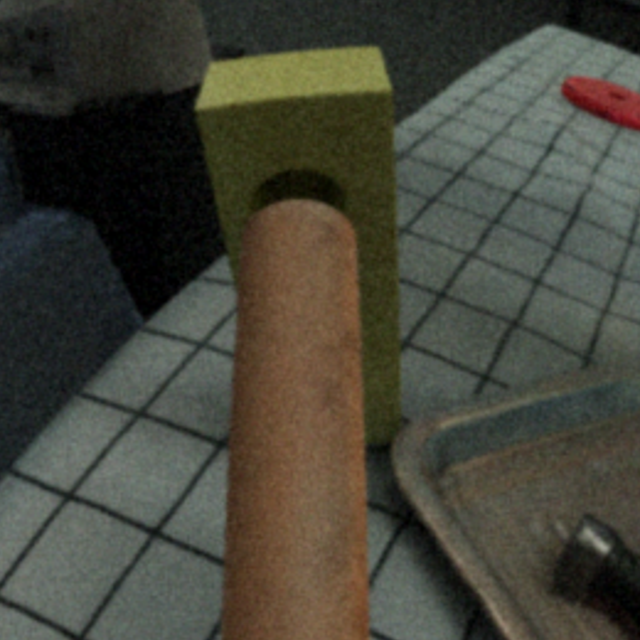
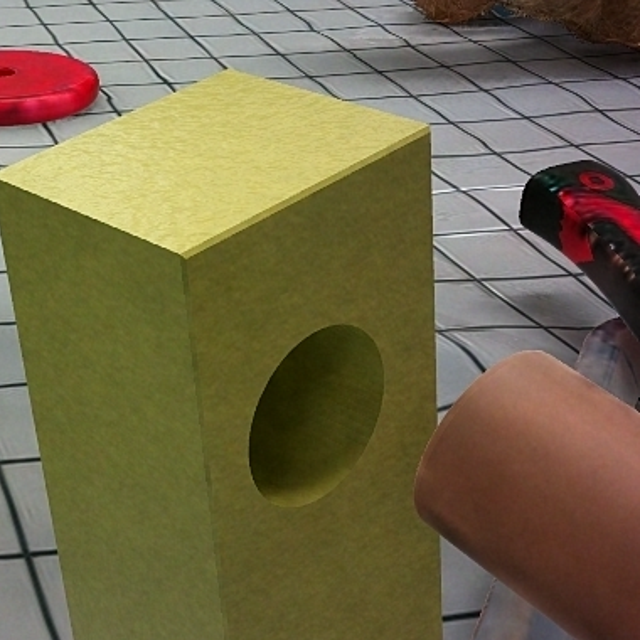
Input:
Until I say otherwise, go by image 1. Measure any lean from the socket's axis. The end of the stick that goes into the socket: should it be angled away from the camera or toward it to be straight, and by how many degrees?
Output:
Away from the camera, 13°
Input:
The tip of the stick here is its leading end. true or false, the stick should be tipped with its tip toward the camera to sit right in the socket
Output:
false
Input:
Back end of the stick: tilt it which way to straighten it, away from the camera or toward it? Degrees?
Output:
Toward the camera, 13°
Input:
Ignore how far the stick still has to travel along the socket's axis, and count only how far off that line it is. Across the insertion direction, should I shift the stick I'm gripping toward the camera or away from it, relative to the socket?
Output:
I should shift it away from the camera.
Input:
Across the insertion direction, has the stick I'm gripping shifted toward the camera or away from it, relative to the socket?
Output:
It has shifted toward the camera.
